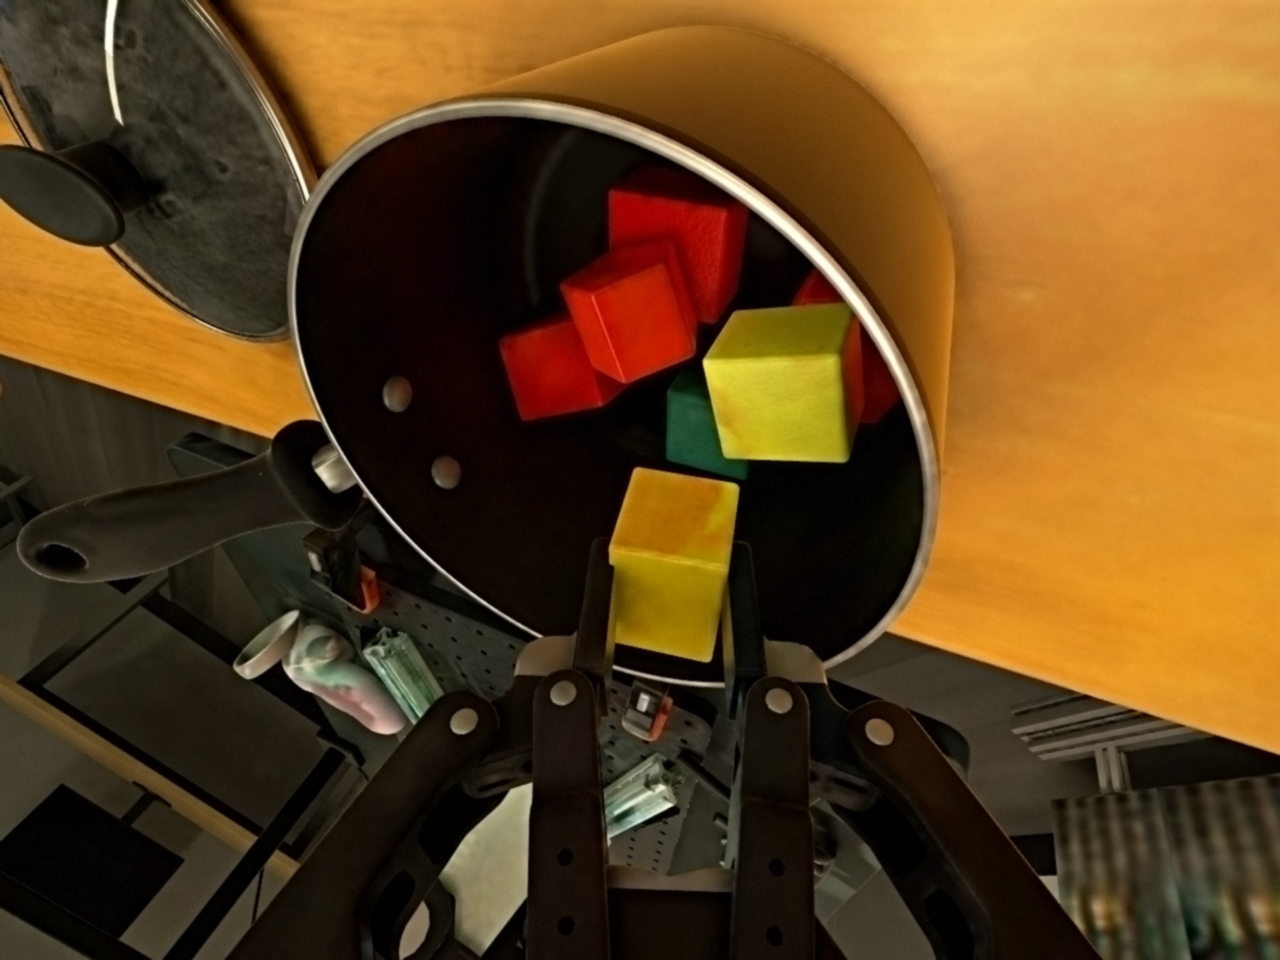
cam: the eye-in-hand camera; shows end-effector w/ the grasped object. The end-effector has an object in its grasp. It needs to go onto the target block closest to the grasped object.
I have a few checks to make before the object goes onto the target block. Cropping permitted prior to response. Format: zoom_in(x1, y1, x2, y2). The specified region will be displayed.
zoom_in(470, 360, 880, 770)
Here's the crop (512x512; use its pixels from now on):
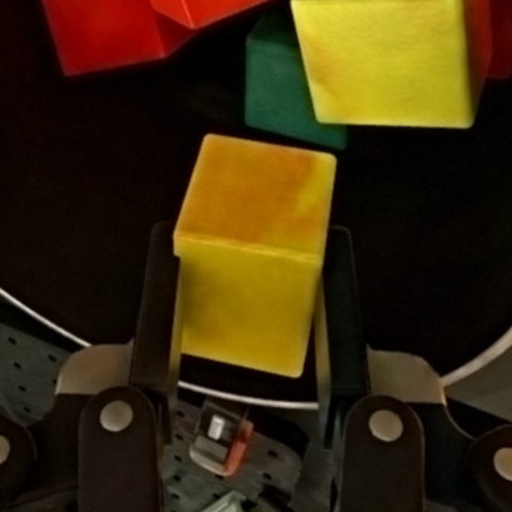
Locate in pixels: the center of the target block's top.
(296, 97)
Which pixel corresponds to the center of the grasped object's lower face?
(263, 207)
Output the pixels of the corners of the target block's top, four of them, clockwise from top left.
(244, 37), (357, 63), (344, 153), (242, 126)
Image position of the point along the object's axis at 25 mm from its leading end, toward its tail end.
(244, 296)
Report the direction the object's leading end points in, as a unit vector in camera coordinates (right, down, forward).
[0.20, -0.66, 0.72]
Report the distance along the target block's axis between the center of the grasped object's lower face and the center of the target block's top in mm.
52 mm
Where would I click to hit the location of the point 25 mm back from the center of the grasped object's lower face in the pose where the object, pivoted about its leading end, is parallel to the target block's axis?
(221, 290)
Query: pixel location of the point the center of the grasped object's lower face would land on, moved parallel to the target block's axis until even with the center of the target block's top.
(330, 77)
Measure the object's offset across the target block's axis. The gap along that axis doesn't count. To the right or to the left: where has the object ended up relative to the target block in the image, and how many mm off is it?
To the right, 6 mm
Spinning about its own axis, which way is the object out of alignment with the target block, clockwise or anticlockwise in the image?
It's out clockwise.
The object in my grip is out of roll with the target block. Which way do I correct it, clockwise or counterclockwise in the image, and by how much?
Counterclockwise, by 2°.
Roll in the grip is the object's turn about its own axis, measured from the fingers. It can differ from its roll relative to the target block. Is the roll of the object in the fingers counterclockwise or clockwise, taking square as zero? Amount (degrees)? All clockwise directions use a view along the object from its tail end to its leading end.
clockwise, 2°
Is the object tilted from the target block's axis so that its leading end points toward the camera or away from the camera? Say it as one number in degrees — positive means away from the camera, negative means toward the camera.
3
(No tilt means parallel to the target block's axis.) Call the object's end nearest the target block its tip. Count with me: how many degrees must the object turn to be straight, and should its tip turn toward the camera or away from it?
3 degrees, toward the camera.
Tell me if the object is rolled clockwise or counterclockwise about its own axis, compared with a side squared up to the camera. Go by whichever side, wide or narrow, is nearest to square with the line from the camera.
counterclockwise
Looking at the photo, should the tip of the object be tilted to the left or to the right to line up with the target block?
To the right.
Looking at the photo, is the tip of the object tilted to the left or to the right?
To the left.
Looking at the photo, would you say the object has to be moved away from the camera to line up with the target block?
Yes
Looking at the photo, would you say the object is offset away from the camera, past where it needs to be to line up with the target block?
No
